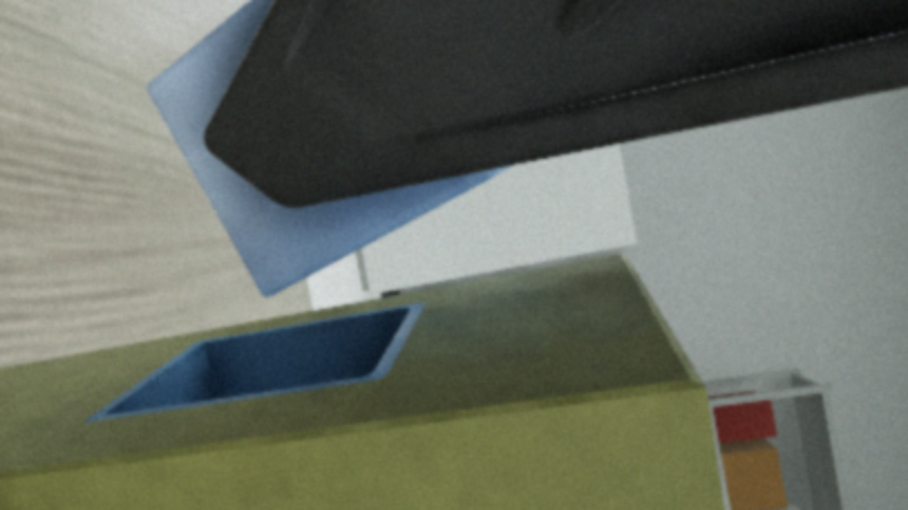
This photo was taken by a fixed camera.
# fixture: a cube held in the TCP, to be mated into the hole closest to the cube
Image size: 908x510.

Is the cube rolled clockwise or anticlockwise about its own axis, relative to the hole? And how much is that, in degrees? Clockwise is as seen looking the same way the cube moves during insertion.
9 degrees clockwise

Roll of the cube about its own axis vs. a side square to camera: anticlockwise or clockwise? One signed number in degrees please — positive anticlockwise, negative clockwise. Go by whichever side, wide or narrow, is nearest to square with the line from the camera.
-20

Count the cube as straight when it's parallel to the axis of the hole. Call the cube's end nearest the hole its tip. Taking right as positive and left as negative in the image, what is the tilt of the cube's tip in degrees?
15°

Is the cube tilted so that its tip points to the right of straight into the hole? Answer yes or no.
yes

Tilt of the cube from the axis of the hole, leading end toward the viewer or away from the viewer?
toward

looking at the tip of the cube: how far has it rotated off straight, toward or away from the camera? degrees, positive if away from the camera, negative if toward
-6°

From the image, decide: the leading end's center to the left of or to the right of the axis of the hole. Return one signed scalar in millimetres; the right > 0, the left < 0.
20
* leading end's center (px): (409, 220)
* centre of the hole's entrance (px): (270, 356)
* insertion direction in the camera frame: [0.24, 0.95, 0.18]
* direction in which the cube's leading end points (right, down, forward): [0.48, 0.88, 0.06]
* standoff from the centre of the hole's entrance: 12 mm
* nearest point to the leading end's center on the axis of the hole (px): (246, 261)
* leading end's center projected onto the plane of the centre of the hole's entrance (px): (430, 315)
